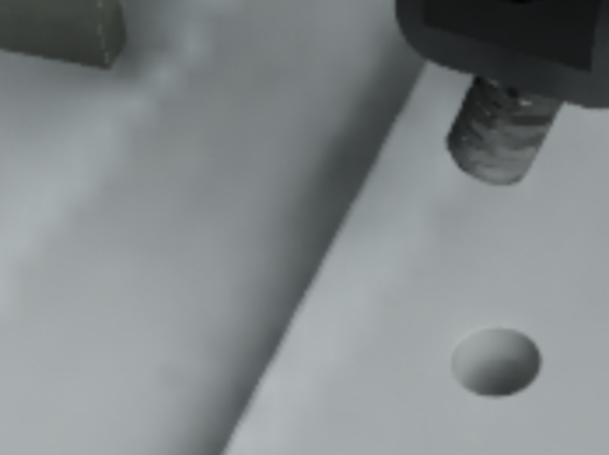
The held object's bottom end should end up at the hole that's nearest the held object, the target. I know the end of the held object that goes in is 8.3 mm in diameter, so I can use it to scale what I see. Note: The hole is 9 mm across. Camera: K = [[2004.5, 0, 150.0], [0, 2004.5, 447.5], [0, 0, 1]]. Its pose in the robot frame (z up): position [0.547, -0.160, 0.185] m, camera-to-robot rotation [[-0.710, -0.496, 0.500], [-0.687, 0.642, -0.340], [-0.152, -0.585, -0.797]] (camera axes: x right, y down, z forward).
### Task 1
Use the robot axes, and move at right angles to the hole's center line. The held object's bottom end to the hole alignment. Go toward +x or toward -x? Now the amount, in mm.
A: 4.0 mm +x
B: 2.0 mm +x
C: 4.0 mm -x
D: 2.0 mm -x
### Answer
D
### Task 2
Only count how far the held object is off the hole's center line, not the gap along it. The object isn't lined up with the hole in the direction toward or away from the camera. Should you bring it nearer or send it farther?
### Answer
Nearer
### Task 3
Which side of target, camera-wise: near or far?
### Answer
Far.
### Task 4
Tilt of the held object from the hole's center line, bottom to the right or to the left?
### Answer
left
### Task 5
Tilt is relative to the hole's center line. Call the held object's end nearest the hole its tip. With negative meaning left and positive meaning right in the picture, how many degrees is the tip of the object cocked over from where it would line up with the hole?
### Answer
-22°
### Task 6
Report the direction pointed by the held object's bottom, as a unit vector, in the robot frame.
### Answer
[0.22, 0.33, -0.92]
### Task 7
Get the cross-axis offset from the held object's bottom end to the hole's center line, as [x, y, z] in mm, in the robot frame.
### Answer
[-2.0, 1.7, 0.0]
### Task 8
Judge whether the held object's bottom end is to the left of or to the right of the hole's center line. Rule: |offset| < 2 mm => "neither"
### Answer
neither
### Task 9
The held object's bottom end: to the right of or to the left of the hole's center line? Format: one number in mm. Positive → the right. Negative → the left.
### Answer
-0.5
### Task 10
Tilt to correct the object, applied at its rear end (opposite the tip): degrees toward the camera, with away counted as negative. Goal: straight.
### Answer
7°
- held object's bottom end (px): (485, 157)
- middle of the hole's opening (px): (495, 360)
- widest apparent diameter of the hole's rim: 88 px
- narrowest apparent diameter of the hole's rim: 68 px
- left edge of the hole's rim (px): (451, 362)
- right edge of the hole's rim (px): (540, 359)
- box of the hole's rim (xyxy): [452, 327, 539, 395]
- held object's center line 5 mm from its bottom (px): (505, 116)
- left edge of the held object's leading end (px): (443, 145)
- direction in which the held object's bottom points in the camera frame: [-0.24, 0.64, 0.73]
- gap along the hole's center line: 27.5 mm
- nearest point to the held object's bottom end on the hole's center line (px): (491, 176)
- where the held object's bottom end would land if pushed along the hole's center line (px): (490, 341)
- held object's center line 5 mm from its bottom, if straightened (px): (484, 118)
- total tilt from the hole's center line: 23°
